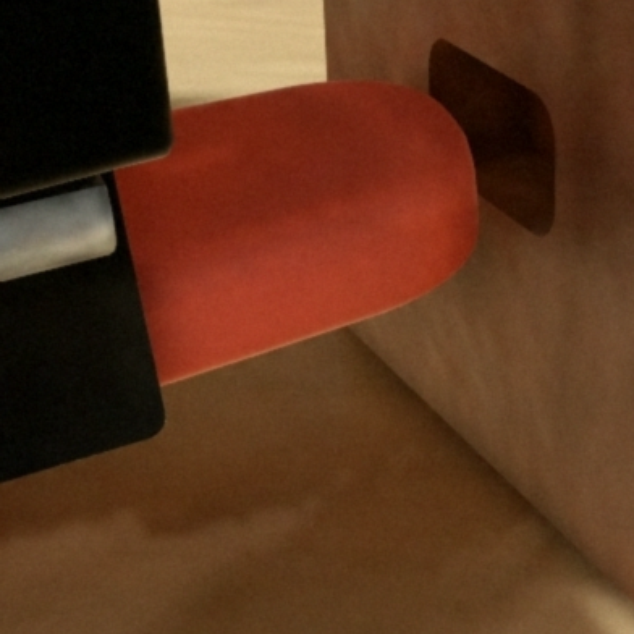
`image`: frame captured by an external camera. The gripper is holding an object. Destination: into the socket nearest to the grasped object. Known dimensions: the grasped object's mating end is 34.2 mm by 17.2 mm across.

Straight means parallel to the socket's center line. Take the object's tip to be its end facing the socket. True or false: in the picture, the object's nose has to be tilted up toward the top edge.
False

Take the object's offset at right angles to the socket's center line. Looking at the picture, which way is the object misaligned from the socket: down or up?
Down

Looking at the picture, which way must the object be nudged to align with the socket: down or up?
Up

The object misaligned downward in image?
Yes

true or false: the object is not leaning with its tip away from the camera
true

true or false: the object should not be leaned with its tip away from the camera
false

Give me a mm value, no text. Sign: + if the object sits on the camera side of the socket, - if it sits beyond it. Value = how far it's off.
-5

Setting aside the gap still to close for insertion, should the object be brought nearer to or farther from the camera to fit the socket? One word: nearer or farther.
nearer
